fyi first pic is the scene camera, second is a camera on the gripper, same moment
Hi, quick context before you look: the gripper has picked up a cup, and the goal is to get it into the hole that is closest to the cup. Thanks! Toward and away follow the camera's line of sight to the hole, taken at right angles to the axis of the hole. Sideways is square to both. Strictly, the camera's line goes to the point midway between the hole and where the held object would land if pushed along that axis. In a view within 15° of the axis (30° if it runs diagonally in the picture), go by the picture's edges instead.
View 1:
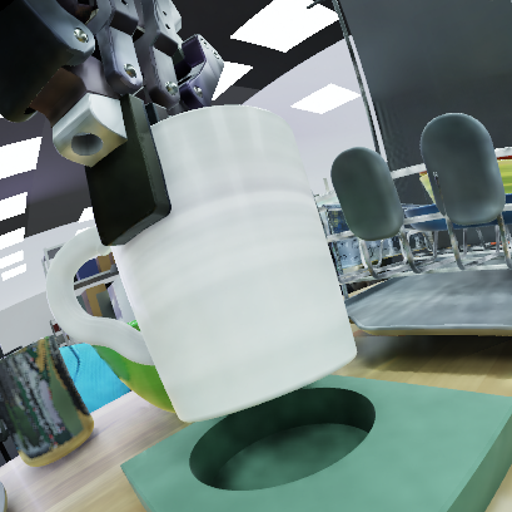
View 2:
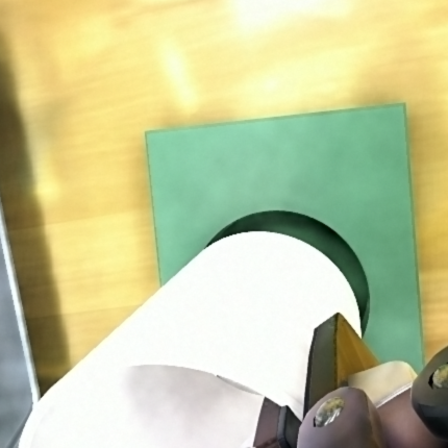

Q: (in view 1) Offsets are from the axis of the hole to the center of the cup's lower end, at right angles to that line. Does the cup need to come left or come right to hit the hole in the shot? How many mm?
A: Left, 0.9 mm
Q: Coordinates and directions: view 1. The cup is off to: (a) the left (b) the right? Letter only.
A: b
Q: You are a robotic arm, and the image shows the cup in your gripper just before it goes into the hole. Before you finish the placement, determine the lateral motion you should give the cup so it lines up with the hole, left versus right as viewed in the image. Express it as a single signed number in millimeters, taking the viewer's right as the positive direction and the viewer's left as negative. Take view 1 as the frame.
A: -0.9 mm
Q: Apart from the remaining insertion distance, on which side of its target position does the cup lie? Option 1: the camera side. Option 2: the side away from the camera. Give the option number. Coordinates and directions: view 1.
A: 2
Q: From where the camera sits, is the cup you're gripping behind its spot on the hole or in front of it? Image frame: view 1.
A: Behind
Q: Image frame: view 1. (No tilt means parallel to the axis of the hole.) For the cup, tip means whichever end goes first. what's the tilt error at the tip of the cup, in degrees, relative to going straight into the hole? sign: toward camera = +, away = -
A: +11°
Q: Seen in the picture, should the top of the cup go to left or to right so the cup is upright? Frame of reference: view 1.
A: right
